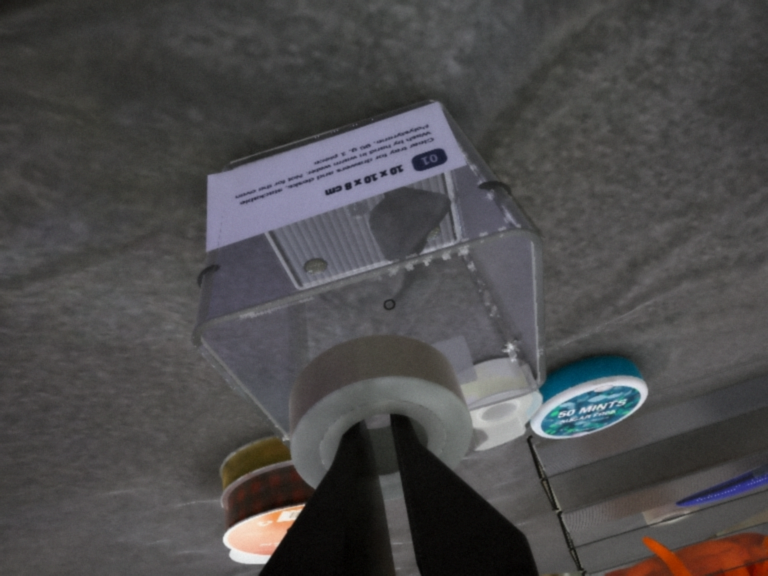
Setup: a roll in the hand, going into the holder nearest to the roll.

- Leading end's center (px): (375, 399)
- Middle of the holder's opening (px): (395, 365)
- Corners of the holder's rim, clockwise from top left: (190, 332), (533, 229), (540, 388), (302, 456)
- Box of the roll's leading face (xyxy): [289, 334, 458, 456]
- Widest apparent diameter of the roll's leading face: 171 px
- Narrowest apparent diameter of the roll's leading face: 120 px
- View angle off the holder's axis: 60 degrees
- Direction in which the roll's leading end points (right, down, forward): [-0.14, -0.58, 0.80]
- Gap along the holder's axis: 10.8 mm
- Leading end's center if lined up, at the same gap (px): (402, 394)
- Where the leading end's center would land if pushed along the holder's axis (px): (368, 370)
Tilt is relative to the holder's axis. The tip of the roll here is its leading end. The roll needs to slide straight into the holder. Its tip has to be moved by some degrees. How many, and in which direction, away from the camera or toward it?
17 degrees, toward the camera.
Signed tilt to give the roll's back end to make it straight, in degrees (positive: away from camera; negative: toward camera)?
+17°
